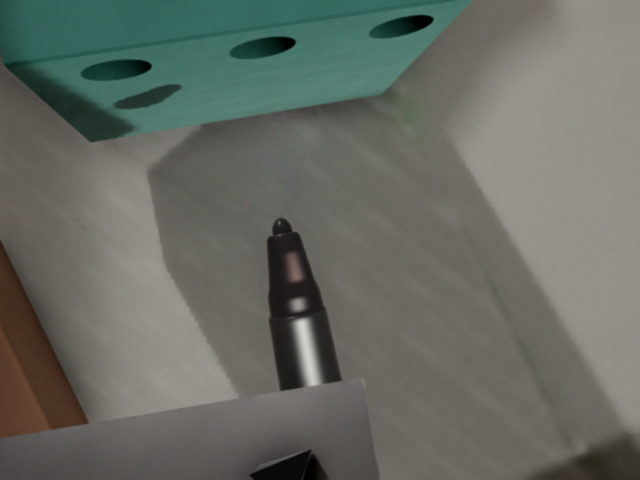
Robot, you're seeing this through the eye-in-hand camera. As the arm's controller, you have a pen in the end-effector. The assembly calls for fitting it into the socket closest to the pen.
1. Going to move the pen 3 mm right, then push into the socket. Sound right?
Yes. It's already straight, so go ahead.
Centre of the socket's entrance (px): (262, 48)
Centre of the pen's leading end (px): (279, 217)
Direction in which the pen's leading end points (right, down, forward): [-0.18, -0.98, -0.03]
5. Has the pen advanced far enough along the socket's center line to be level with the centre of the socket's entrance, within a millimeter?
No
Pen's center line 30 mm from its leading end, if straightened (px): (311, 380)
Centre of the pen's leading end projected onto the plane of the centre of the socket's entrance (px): (247, 51)
